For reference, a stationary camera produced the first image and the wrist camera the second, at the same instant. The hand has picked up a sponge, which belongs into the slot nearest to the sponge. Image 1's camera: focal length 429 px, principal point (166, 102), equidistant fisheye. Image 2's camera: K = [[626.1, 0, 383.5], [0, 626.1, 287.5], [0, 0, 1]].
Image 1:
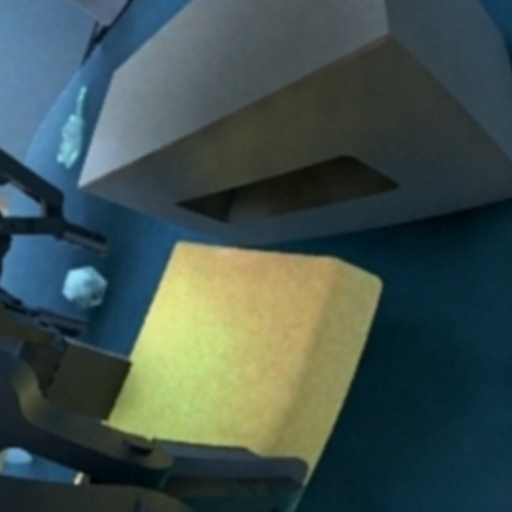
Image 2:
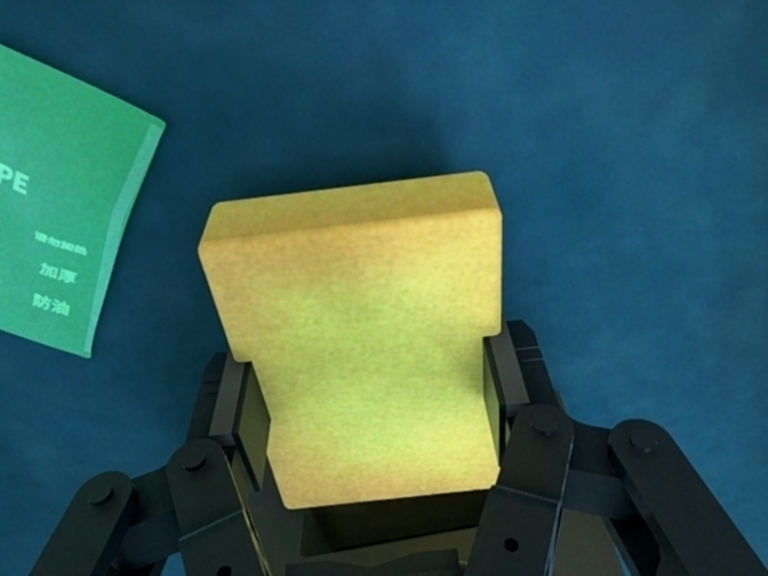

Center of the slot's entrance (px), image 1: (272, 199)
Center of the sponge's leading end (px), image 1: (264, 258)
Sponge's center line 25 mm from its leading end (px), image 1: (234, 344)
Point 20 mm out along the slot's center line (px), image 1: (262, 267)
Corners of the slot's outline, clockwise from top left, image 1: (171, 203), (347, 153), (404, 187), (227, 224)
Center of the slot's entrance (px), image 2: (404, 507)
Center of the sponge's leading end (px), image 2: (390, 473)
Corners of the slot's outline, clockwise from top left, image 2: (306, 496), (504, 458), (518, 519), (299, 558)
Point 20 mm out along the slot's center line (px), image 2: (389, 468)
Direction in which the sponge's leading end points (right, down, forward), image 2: [0.12, 0.78, 0.61]
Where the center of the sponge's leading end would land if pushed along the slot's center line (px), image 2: (403, 507)
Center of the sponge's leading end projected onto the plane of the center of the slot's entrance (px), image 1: (273, 199)

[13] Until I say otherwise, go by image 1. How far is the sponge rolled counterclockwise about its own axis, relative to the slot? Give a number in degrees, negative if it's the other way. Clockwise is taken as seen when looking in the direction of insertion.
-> 0.4

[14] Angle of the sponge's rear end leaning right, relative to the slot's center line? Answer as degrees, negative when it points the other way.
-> -9.2

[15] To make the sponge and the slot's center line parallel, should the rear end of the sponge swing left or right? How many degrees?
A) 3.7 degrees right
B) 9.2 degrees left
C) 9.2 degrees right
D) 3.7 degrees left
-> C

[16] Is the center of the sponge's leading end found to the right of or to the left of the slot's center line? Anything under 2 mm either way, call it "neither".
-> neither

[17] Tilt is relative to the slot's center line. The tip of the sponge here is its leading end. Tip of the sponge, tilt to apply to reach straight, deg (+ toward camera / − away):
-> -2.6°

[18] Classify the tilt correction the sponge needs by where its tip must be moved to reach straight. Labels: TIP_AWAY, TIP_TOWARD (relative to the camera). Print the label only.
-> TIP_AWAY
